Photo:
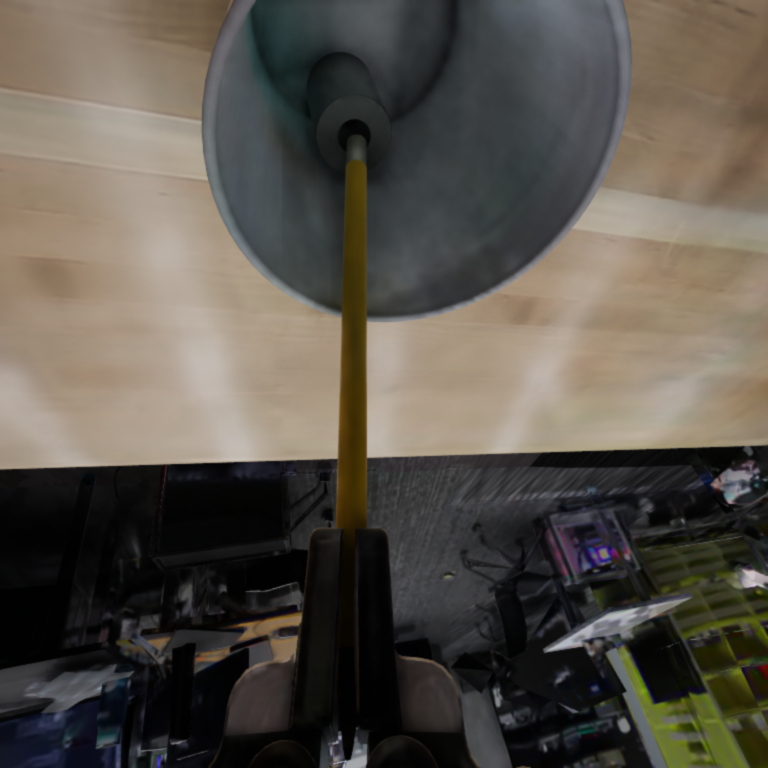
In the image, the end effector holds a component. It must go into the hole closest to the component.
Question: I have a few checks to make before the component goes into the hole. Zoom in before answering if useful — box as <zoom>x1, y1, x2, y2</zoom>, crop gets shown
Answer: <zoom>300, 90, 420, 210</zoom>
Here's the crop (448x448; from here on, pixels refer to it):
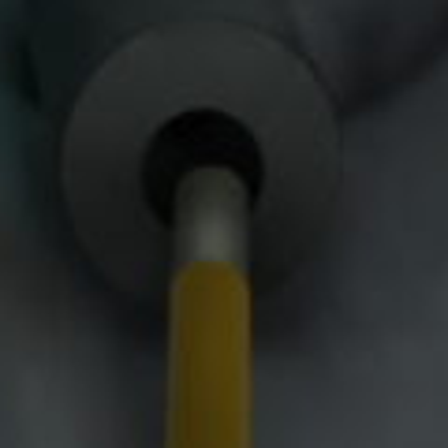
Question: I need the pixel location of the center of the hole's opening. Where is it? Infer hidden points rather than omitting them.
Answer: (202, 175)
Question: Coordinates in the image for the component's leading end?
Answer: (211, 186)
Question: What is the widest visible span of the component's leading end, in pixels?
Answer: 65 px
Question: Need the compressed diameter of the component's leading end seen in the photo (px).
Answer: 58 px
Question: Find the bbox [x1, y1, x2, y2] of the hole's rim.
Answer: [140, 108, 264, 238]
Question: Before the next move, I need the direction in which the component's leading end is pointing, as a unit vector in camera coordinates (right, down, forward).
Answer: [-0.02, -0.89, 0.45]
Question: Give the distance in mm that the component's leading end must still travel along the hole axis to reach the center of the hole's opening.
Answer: 4 mm
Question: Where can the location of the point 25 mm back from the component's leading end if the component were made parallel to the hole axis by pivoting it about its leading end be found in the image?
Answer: (251, 317)
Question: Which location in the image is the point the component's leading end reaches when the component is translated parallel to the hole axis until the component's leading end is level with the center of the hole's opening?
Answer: (206, 169)
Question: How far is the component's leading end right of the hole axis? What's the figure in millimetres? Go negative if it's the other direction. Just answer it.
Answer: 0
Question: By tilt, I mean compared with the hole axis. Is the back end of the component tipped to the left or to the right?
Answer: left
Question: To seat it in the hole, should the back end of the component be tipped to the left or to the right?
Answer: right
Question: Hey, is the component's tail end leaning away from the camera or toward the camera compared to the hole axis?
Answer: away
